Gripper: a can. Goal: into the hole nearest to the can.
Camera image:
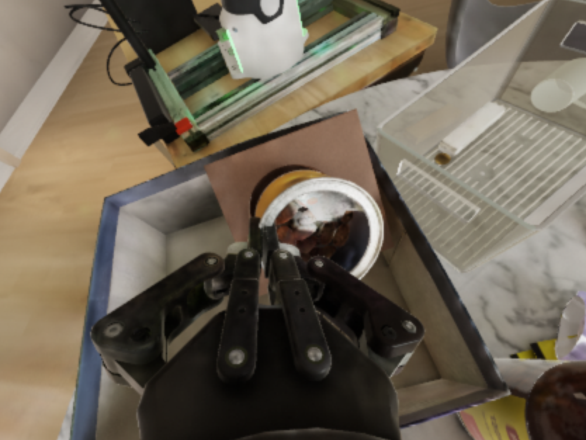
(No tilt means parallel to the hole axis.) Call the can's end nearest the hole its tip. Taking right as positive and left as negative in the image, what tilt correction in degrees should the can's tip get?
5°
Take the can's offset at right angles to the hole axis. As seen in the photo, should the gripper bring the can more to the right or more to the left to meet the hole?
It should bring it more to the left.
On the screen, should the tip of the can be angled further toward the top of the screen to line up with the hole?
No
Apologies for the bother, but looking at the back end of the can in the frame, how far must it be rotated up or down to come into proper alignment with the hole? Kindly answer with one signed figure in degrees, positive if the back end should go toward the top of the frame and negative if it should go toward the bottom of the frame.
+6°
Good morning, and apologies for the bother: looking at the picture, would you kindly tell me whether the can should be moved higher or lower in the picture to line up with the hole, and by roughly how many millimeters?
Higher, by 3.8 mm
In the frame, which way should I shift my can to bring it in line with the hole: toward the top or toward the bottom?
top
